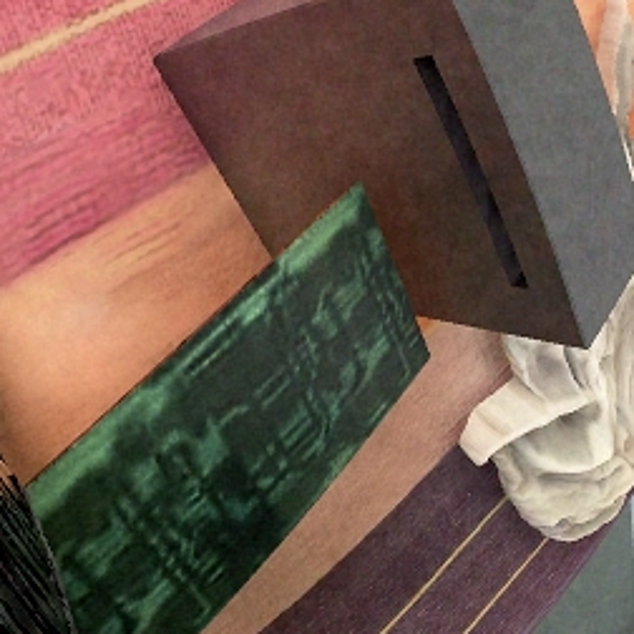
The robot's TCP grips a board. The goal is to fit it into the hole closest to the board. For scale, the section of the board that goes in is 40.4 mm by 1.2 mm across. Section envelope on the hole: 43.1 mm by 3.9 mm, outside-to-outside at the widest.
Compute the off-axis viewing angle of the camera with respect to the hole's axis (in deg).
50 degrees
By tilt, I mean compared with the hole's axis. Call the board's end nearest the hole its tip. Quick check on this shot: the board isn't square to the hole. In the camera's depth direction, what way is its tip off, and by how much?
Away from the camera, 8°
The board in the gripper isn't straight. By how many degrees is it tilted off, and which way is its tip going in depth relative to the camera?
8°, tip away from the camera
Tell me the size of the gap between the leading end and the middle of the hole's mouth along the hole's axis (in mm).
5.4 mm
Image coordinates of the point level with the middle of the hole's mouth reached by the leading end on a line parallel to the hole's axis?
[414, 256]
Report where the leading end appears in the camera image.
[397, 274]
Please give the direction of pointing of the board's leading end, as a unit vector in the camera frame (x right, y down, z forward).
[0.63, -0.55, 0.54]
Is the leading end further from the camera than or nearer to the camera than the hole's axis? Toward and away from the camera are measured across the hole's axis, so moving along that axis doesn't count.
further
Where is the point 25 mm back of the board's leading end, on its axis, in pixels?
[317, 365]
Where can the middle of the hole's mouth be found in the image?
[477, 181]
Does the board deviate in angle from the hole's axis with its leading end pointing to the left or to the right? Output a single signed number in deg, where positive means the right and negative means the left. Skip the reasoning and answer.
-1
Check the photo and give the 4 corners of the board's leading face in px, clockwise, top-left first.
[355, 179], [360, 179], [432, 356], [427, 356]
